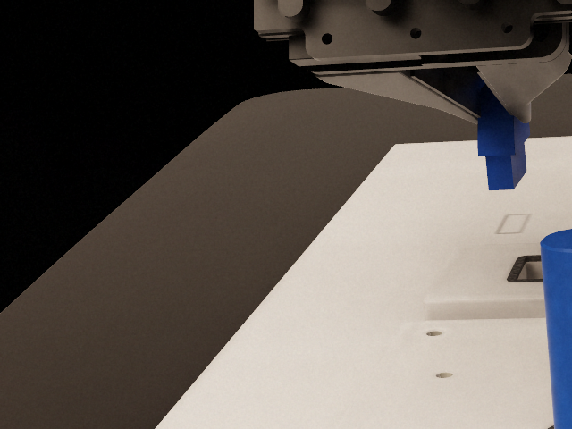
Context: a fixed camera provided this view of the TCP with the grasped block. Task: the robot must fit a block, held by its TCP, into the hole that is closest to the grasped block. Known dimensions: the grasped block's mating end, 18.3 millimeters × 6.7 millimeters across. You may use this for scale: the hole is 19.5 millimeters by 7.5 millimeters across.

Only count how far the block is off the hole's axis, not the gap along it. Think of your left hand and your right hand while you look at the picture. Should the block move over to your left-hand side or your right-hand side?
It should move over to the right-hand side.

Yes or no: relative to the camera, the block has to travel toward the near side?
Yes

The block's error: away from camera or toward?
Away from the camera.

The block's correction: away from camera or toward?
Toward the camera.
